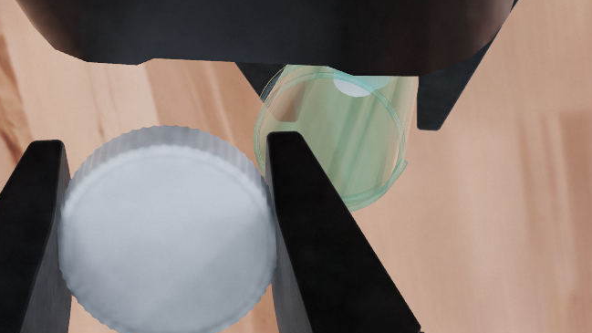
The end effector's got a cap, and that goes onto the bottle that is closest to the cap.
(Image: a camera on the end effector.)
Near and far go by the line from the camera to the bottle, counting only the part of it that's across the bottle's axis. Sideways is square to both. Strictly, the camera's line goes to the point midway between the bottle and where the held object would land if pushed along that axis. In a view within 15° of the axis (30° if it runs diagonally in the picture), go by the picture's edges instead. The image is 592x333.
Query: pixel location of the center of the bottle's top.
[327, 145]
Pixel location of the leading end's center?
[168, 224]
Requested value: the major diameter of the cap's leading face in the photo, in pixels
216 px
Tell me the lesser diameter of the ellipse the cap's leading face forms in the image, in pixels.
193 px
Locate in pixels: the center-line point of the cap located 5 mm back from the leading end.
[167, 243]
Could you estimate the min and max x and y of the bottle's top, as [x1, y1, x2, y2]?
[253, 73, 404, 214]
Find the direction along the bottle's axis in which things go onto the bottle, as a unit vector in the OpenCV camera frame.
[0.27, -0.37, 0.89]
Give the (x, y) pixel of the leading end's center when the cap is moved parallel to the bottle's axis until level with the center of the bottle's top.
[232, 120]
